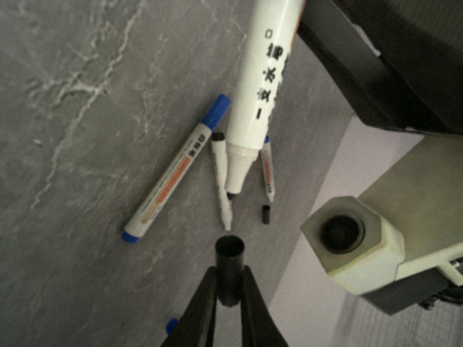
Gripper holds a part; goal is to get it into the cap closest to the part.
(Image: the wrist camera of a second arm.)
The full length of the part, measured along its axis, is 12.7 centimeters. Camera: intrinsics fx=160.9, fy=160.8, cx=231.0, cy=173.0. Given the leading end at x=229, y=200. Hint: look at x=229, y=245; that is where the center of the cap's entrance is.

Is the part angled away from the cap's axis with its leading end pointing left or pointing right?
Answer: left

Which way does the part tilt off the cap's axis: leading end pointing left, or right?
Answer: left
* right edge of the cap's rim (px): x=242, y=245
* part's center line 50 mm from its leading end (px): x=264, y=61
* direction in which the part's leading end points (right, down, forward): [-0.22, 0.91, 0.34]
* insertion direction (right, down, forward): [0.00, 0.94, 0.35]
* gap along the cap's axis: 24.3 mm
